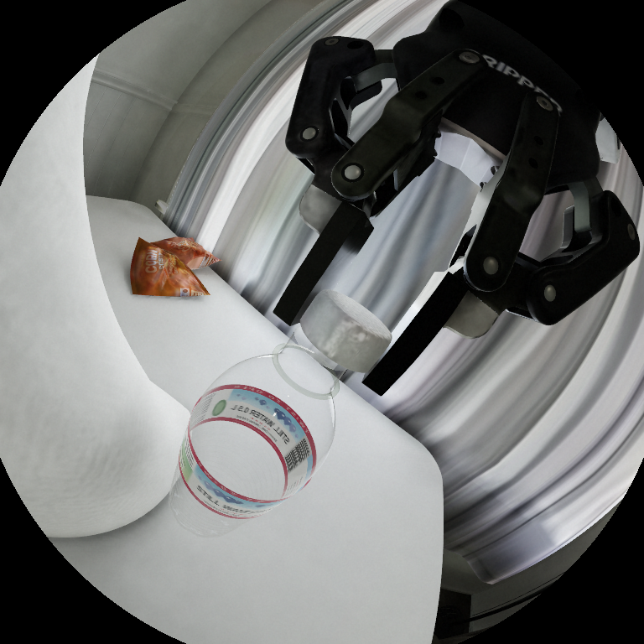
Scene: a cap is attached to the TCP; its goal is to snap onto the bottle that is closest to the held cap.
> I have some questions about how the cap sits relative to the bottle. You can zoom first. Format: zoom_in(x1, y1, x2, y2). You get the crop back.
zoom_in(280, 300, 410, 430)
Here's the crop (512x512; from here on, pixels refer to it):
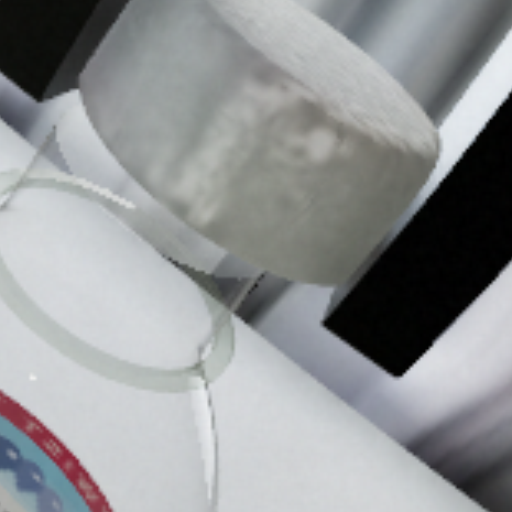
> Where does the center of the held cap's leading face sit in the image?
(228, 166)
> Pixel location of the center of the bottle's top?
(169, 186)
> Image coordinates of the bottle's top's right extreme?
(274, 262)
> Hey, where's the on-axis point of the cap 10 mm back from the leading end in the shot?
(299, 68)
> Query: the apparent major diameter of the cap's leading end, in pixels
353
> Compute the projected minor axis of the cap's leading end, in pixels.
127
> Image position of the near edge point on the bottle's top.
(131, 234)
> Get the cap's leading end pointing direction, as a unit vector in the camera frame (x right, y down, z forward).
[-0.53, 0.79, 0.32]
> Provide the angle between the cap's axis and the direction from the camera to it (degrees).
69
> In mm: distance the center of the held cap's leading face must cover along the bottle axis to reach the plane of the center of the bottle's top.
6 mm
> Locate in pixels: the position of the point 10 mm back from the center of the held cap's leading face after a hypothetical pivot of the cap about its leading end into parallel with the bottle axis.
(300, 69)
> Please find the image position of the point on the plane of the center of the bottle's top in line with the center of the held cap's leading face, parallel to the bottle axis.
(188, 220)
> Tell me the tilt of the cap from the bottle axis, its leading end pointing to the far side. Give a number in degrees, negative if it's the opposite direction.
-1
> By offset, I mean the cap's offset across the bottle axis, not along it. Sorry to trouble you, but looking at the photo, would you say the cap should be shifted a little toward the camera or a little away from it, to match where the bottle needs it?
away
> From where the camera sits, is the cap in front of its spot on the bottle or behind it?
in front
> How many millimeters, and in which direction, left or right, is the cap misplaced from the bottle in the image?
3 mm, right
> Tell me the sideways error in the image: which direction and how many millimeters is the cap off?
Right, 3 mm
